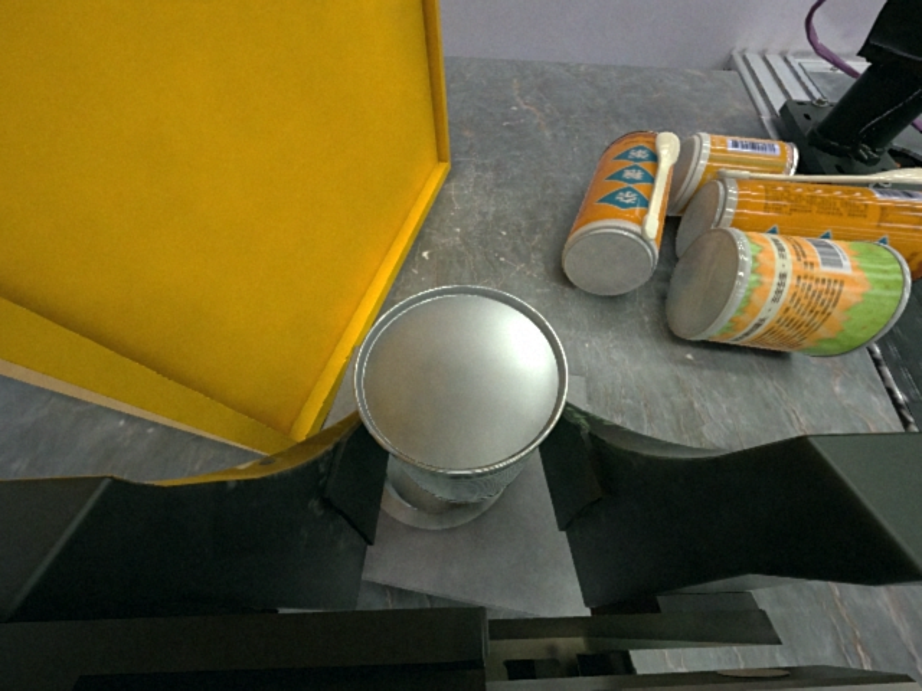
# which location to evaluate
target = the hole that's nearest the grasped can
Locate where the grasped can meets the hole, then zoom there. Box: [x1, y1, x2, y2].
[310, 300, 600, 590]
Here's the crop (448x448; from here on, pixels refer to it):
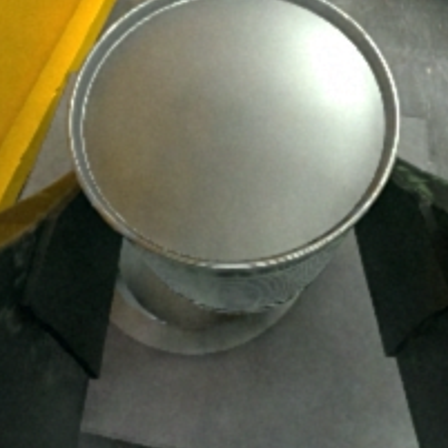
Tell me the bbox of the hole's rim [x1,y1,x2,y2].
[97, 123, 298, 327]
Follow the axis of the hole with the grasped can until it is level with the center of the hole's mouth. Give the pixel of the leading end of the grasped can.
(239, 213)
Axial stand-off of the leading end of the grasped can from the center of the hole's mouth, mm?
Hard to tell from this far: roughly 4 to 23 mm. A closer look would help.
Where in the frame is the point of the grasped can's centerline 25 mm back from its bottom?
(236, 168)
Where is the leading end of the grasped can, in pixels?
(237, 198)
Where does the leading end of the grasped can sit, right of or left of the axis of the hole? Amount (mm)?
14.5 mm right
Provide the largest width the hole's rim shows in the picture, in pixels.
207
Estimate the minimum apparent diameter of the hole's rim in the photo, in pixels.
197
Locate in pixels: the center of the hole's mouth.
(198, 214)
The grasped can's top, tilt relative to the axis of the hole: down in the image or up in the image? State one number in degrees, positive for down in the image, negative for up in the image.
-2
